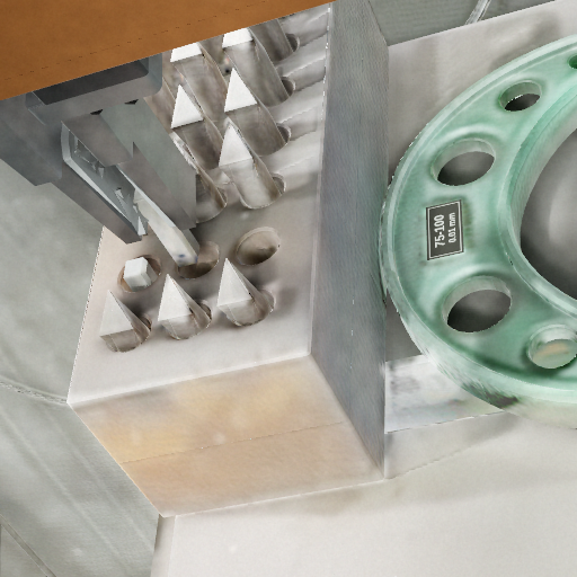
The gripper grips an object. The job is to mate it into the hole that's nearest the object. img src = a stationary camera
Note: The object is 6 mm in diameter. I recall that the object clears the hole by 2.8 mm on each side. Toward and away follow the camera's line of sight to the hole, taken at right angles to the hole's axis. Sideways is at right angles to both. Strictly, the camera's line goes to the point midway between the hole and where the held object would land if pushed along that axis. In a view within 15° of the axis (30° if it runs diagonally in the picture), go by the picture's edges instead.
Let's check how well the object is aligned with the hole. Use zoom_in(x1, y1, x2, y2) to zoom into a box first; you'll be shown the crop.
zoom_in(140, 180, 260, 300)
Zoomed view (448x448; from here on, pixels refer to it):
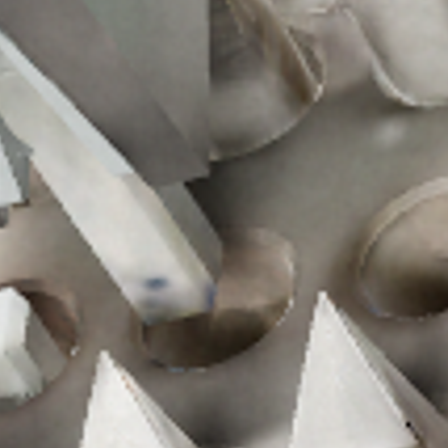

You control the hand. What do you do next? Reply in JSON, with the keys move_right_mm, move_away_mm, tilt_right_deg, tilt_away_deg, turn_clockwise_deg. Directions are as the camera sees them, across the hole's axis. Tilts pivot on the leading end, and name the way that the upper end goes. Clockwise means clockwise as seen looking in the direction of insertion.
{"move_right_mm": 1.0, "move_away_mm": -2.5, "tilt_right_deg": 2, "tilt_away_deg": 2, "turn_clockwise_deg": 0}

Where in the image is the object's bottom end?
(188, 284)

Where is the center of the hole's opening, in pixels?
(214, 298)

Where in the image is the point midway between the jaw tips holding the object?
(72, 99)

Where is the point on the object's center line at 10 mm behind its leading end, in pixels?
(128, 194)

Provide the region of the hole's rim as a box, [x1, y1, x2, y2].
[137, 234, 291, 363]

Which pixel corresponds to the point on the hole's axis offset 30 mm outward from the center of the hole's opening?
(29, 1)

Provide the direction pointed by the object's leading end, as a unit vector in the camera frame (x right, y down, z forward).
[0.37, 0.60, 0.71]

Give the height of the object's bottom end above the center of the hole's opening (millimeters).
0 mm

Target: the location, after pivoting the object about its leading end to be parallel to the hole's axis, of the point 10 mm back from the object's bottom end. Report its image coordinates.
(129, 189)

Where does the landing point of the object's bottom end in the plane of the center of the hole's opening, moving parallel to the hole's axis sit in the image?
(190, 287)
